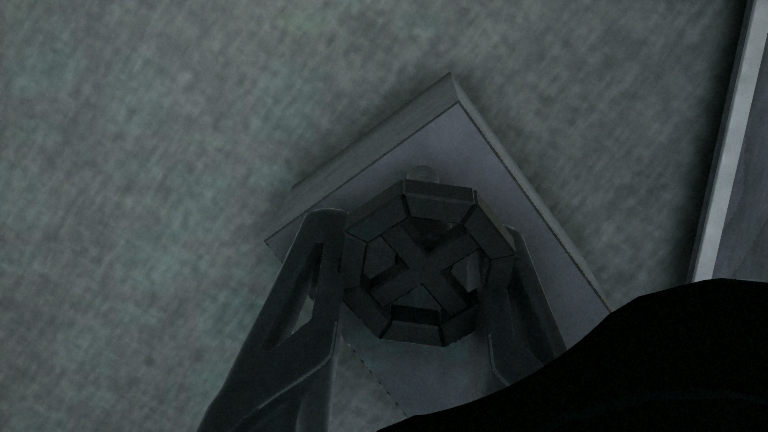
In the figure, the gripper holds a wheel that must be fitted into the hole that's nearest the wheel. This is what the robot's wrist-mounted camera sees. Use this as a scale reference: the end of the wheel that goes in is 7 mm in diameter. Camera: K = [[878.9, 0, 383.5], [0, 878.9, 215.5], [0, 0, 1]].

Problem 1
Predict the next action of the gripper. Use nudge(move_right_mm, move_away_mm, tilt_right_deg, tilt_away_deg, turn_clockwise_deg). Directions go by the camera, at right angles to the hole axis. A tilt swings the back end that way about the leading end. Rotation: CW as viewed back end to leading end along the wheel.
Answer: nudge(-2.0, 9.6, 0, -12, 0)
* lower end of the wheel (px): (422, 172)
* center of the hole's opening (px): (409, 231)
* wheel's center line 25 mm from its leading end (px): (424, 262)
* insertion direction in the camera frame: [0.03, -0.28, 0.96]
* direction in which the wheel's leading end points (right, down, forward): [0.03, -0.47, 0.88]
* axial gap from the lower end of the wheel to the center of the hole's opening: 3 mm
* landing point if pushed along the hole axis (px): (422, 168)
